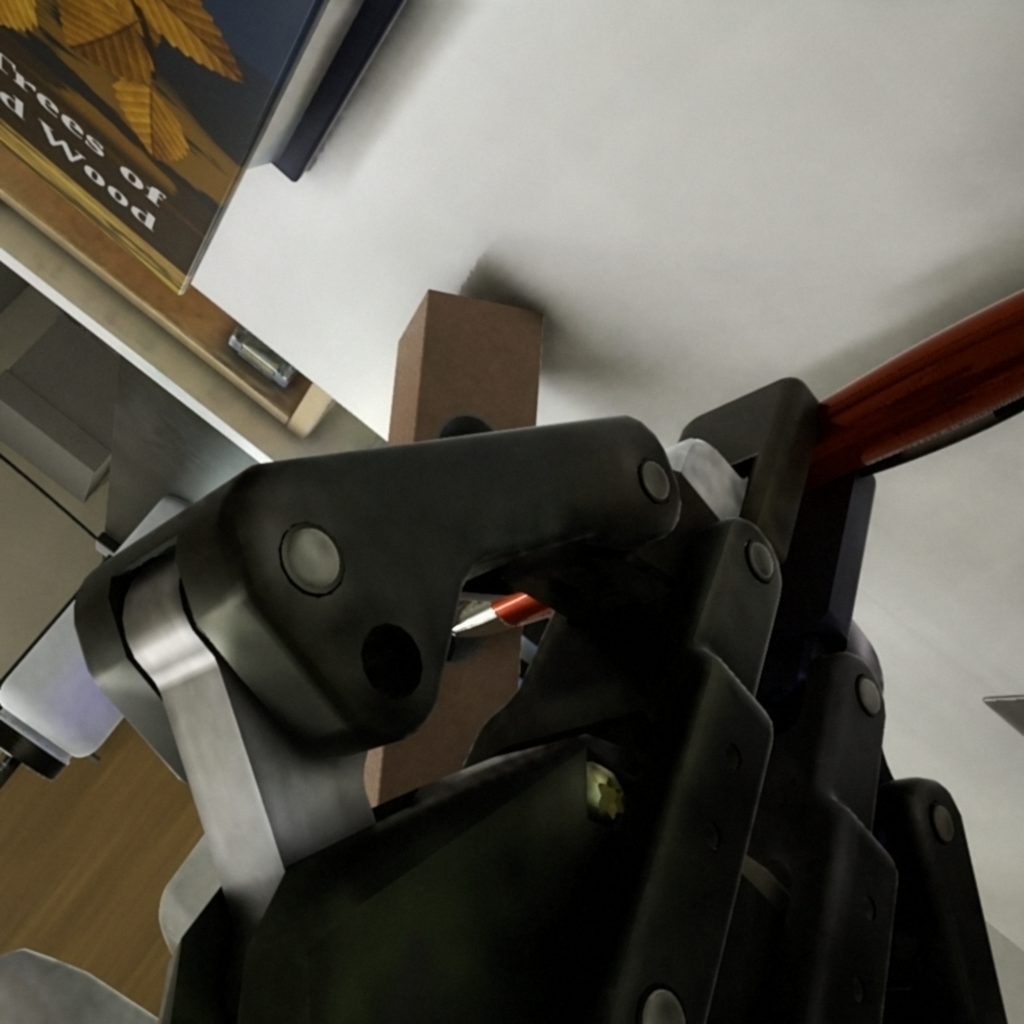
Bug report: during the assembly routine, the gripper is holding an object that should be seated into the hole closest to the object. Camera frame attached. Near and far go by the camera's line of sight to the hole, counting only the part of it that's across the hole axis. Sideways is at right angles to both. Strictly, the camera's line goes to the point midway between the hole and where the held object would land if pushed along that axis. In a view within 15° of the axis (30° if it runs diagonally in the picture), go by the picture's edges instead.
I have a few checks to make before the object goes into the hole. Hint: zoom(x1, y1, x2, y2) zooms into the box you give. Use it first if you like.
zoom(380, 540, 550, 710)
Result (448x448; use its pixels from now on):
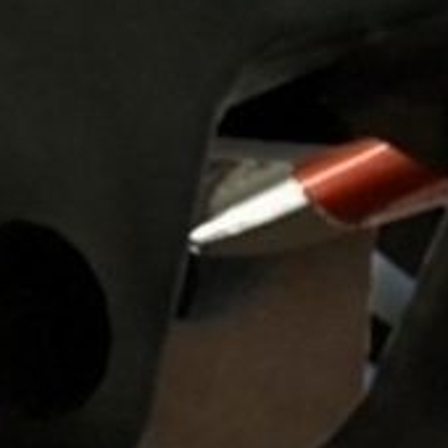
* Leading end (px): (197, 231)
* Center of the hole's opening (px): (191, 235)
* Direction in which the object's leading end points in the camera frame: [-0.68, 0.40, 0.61]
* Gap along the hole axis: 4 mm
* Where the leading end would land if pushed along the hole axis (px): (184, 238)

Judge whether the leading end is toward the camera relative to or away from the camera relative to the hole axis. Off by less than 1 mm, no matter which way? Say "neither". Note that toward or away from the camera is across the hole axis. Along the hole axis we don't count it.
neither

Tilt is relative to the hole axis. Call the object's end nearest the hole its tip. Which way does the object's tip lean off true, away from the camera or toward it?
Toward

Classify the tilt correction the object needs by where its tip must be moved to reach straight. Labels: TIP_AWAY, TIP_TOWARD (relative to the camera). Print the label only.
TIP_AWAY
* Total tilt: 30°
